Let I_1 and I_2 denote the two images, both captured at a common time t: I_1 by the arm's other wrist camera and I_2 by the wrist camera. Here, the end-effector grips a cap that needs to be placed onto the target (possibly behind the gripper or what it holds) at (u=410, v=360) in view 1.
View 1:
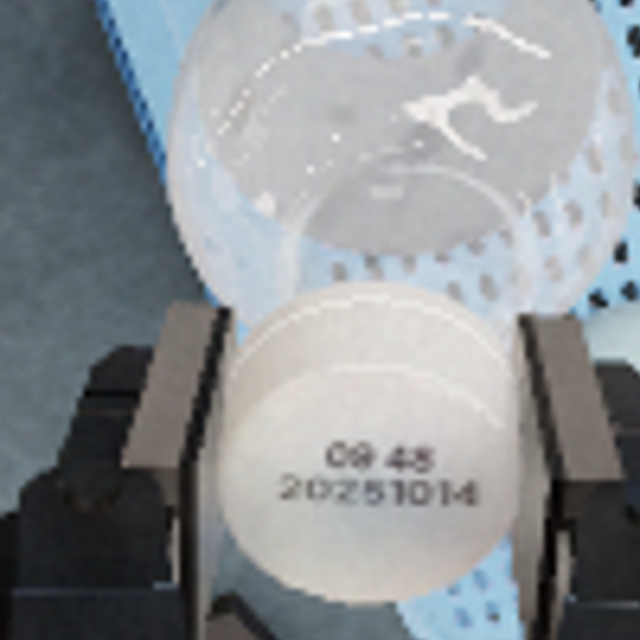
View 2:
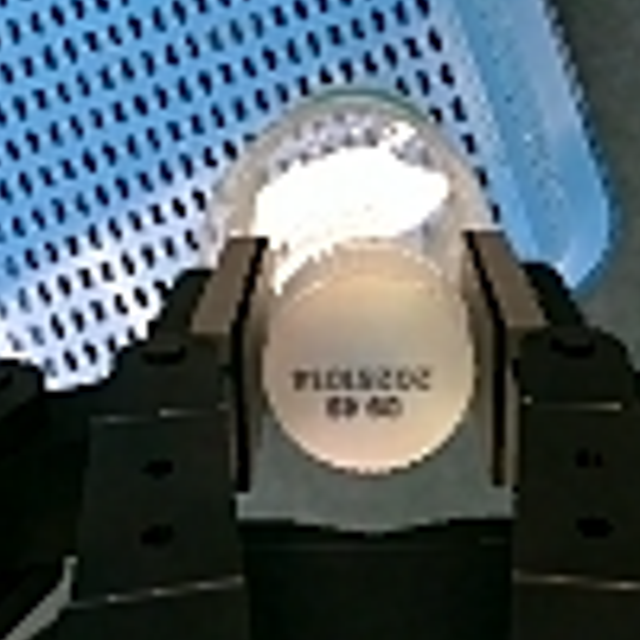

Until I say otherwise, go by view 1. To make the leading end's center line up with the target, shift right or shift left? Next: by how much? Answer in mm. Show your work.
Leading end at (370, 407), target at (410, 360)
Gap along the axis ≈ 8.7 mm
Pushed straight on, it lands at (370, 358)
Its miss has a component of 40.0 px left
Scale that way ≈ 9.45 px/mm
Offset = 40.0 / 9.45 = 4.2 mm
Answer: right, 4.2 mm
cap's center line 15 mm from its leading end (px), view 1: (369, 496)
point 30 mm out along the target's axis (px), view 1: (416, 548)
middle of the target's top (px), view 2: (342, 317)
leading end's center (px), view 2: (368, 335)
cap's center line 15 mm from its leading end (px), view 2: (369, 374)
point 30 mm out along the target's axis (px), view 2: (334, 385)
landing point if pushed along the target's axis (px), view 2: (368, 318)
